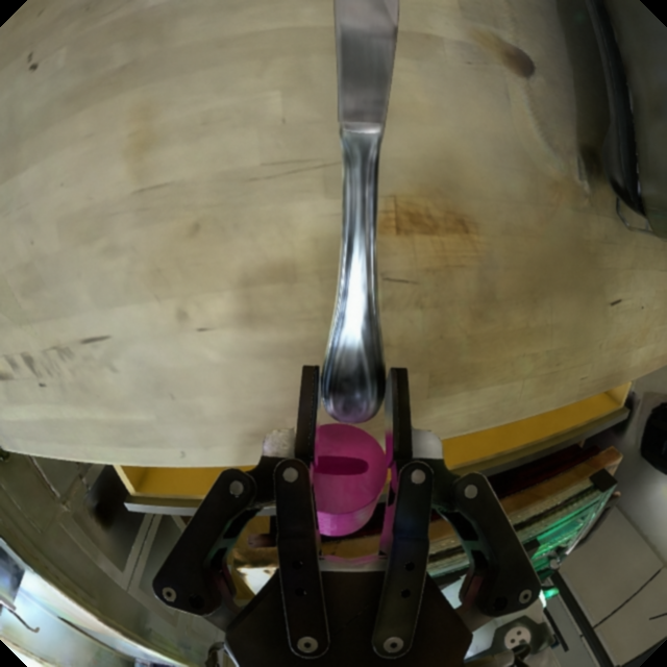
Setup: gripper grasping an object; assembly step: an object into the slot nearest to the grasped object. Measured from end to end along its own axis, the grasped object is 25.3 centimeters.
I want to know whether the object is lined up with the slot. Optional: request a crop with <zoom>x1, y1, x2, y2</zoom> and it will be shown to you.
<zoom>190, 200, 510, 520</zoom>
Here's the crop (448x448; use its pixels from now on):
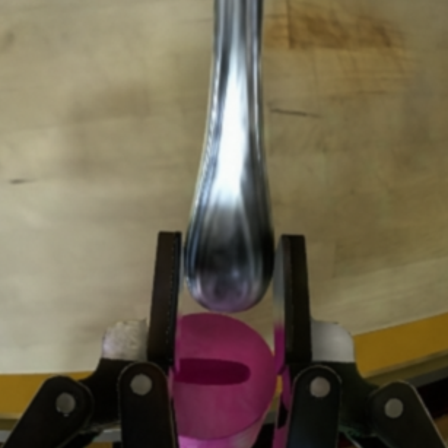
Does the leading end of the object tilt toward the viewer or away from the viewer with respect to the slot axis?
toward
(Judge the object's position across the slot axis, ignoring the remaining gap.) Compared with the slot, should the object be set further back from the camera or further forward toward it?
Further forward
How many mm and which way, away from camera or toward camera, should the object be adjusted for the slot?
13 mm toward the camera.
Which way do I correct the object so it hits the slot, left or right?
left
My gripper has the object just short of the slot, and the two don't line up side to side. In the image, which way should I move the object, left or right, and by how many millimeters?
Left, 6 mm
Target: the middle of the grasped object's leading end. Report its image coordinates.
(226, 310)
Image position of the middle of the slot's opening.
(205, 371)
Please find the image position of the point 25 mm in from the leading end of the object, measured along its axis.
(229, 251)
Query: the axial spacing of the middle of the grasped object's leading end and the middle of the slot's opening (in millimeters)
21 mm
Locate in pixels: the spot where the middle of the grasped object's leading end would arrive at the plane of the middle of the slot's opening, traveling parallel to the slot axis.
(223, 340)
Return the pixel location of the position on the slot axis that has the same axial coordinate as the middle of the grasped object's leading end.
(206, 344)
